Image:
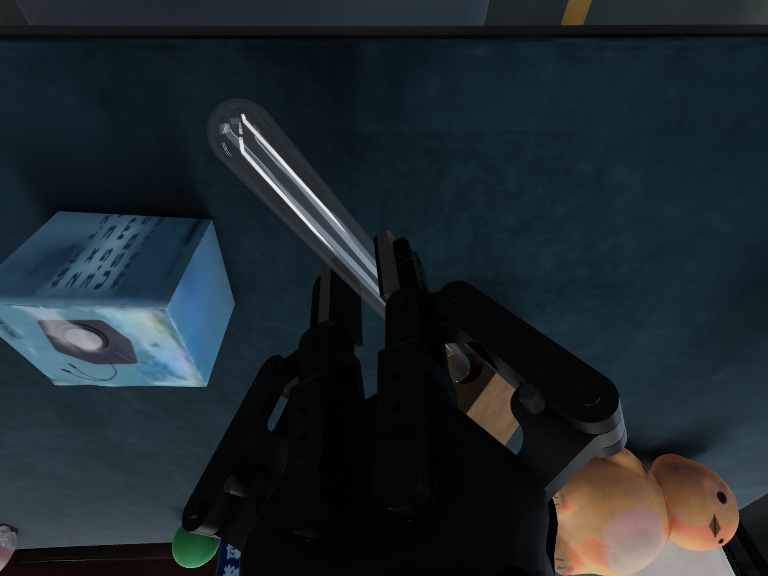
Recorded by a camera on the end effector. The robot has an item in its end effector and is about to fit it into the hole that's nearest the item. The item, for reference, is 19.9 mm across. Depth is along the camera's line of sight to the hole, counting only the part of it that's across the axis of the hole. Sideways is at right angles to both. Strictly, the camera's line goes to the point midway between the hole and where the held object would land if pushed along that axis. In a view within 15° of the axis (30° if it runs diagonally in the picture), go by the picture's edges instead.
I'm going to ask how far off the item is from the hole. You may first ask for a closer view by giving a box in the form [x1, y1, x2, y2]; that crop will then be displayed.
[410, 320, 520, 430]
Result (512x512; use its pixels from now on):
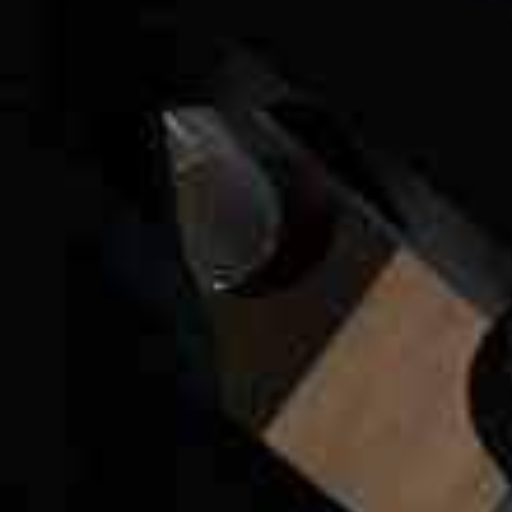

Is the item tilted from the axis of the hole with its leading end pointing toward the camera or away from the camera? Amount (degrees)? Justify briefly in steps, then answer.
Leading end at (211, 222)
10 mm back along its center line: (186, 196)
If it were straight, that would be at (180, 187)
The difference has a component of 10.6 px toward the camera
At about 5.83 px/mm, that's 10.6 / 5.83 = 1.8 mm
Its rear end leans asin(1.8 / 10) = 10° that way, so its leading end points away from the camera
Final answer: Away, 10°

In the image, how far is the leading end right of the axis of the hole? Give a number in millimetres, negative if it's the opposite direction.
-5.5

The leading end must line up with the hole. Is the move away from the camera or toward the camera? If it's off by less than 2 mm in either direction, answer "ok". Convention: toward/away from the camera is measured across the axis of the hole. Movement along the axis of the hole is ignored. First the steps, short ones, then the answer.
Leading end at (211, 222), hole at (263, 224)
Gap along the axis ≈ 14.2 mm
Pushed straight in, it lands at (253, 271)
Its miss has a component of 29.1 px toward the camera
Scale that way ≈ 5.74 px/mm
Offset = 29.1 / 5.74 = 5.1 mm
Final answer: Away
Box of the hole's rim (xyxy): [190, 154, 339, 297]
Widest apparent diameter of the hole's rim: 160 px
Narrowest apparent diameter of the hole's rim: 131 px
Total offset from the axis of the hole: 7.5 mm
